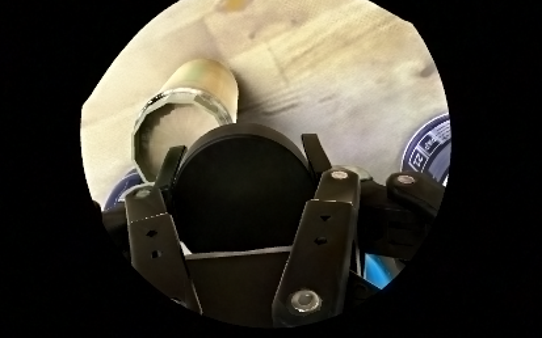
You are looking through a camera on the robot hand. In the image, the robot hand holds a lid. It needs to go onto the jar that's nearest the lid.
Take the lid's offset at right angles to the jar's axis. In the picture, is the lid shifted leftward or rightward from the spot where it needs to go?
It's shifted rightward.
